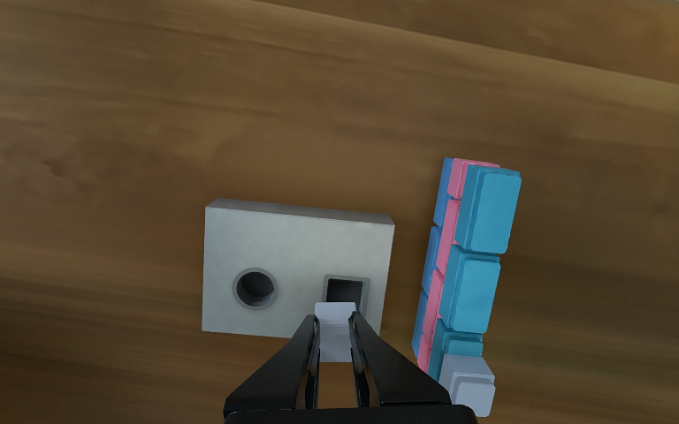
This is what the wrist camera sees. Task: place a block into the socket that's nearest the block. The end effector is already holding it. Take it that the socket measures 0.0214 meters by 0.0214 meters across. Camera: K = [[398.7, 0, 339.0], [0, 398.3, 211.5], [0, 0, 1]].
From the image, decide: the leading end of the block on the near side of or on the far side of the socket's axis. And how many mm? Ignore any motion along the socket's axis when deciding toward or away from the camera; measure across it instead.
3 mm to the near side

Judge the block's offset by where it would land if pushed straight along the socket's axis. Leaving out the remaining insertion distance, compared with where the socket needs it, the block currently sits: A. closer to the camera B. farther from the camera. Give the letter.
A

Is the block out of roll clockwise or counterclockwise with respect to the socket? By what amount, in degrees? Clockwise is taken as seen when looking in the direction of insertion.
6° counterclockwise

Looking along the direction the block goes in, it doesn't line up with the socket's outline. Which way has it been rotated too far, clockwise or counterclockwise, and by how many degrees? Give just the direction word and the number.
counterclockwise 6

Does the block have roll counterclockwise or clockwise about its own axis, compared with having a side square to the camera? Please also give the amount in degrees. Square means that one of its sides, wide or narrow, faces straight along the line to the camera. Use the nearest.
2° clockwise

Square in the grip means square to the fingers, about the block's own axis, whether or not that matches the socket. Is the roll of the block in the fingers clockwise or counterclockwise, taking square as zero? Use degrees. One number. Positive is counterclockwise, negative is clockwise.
-2

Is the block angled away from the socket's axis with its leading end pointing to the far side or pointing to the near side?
Near side

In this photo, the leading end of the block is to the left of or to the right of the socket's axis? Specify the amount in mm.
6 mm left

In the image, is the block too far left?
Yes
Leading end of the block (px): [335, 317]
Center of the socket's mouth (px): [345, 297]
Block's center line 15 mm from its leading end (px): [335, 339]
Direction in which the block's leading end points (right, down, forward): [-0.03, -0.46, 0.89]
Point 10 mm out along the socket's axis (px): [345, 305]
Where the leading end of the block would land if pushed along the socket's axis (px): [334, 293]
